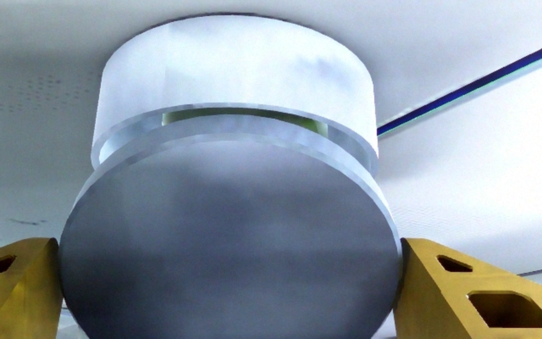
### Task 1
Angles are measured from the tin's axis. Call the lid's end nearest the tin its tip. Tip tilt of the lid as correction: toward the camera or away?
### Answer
As correction, the tip should be tilted 35° toward the camera.

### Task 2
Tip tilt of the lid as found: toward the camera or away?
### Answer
As found, the tip is tilted 35° away from the camera.

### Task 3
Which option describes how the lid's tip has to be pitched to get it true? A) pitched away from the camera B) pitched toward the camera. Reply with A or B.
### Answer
B

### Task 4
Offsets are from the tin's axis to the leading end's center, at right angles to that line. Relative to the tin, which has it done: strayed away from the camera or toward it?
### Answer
toward

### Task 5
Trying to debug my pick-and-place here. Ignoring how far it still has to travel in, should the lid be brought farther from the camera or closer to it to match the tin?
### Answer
Farther

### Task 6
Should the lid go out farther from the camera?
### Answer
Yes
